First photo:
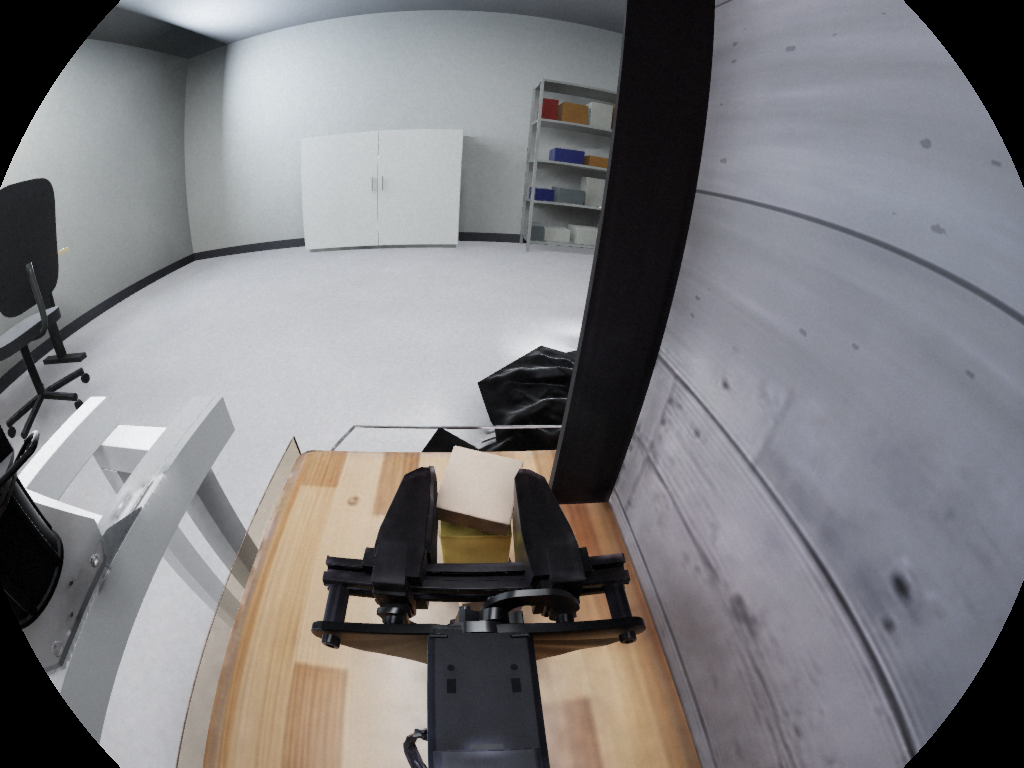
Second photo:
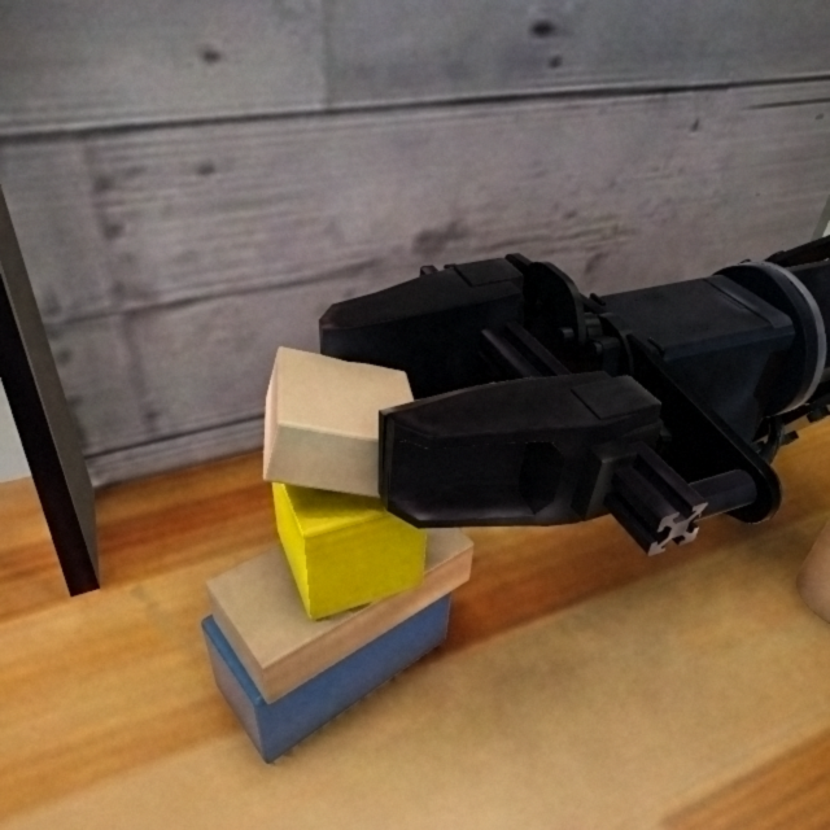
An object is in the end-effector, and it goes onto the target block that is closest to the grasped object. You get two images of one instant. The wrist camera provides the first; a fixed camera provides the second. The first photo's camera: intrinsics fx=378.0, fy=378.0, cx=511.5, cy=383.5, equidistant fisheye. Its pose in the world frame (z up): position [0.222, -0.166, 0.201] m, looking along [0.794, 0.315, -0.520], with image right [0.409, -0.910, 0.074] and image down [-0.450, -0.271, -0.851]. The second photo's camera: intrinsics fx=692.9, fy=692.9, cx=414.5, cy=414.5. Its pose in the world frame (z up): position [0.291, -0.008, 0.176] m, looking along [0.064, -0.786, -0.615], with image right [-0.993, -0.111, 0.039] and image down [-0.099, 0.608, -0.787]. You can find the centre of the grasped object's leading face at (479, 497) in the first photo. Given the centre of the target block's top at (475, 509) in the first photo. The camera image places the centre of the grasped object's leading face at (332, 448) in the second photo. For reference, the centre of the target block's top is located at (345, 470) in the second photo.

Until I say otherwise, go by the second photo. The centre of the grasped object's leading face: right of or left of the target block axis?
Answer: left

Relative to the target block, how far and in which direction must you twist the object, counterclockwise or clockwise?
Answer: Twist it 14.9° counterclockwise.

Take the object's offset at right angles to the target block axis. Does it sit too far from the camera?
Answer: Yes.

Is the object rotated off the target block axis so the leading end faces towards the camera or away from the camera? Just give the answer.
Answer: towards

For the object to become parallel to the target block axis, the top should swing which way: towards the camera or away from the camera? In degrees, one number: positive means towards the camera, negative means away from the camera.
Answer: +5.3

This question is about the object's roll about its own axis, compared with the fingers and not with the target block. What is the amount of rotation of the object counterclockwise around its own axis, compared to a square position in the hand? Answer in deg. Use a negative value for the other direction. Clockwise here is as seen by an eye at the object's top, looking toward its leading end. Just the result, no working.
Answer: -14.4

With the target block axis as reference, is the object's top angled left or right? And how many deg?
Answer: right, 16.1°

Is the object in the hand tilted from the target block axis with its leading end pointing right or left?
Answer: left
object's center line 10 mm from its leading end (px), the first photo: (480, 487)
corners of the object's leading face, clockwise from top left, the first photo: (454, 461), (519, 476), (506, 537), (435, 519)
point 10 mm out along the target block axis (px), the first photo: (475, 494)
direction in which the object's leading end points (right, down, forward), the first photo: [-0.10, 0.66, 0.74]
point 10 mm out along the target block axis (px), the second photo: (344, 434)
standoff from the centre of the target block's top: 5.5 mm
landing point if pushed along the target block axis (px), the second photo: (333, 467)
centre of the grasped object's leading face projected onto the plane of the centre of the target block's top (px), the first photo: (479, 506)

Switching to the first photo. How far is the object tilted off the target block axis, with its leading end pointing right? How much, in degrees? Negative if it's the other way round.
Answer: -0.9

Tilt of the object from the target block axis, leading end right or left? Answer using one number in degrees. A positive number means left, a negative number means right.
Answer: +0.9
